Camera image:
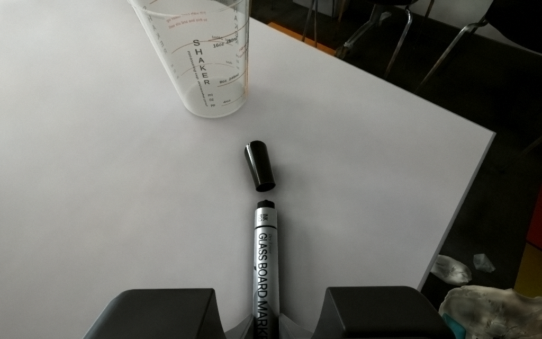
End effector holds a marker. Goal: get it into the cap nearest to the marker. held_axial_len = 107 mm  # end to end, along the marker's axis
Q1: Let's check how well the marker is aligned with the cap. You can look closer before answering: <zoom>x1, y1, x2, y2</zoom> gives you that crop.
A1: <zoom>200, 150, 310, 260</zoom>
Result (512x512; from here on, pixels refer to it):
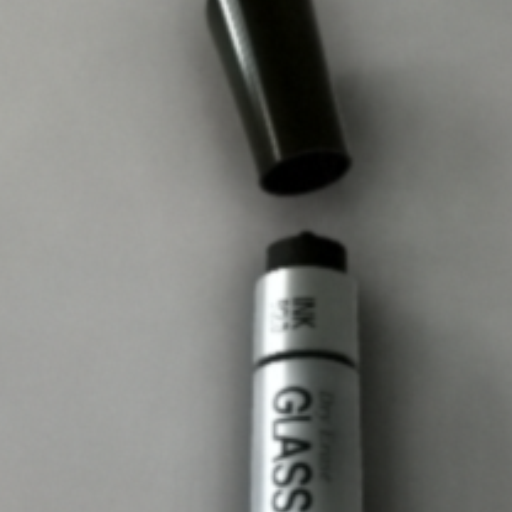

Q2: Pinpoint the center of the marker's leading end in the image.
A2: (306, 231)

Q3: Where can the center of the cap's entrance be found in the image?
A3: (306, 173)

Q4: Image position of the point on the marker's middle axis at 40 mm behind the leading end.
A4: (306, 482)

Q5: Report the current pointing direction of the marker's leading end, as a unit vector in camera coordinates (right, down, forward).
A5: [-0.01, -0.84, 0.54]

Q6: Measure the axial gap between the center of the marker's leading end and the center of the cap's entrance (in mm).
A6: 9.2 mm

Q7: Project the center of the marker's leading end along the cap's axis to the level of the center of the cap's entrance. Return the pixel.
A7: (293, 182)

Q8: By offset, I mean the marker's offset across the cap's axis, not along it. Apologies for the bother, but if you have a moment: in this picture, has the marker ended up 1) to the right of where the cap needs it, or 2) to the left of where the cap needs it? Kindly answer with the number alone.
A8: 2

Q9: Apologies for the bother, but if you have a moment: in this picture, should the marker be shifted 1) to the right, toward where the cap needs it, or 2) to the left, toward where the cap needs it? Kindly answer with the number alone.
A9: 1

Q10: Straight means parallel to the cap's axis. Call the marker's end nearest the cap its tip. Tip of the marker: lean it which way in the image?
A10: Left

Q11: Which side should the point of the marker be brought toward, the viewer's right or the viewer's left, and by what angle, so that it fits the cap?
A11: The viewer's left, 13°

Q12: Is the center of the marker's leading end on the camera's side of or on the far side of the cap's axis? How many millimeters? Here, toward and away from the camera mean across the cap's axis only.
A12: far side, 2.4 mm

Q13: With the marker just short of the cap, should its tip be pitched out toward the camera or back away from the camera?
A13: Out toward the camera

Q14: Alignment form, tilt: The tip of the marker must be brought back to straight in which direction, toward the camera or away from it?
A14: The tip must be brought back 4° toward the camera.
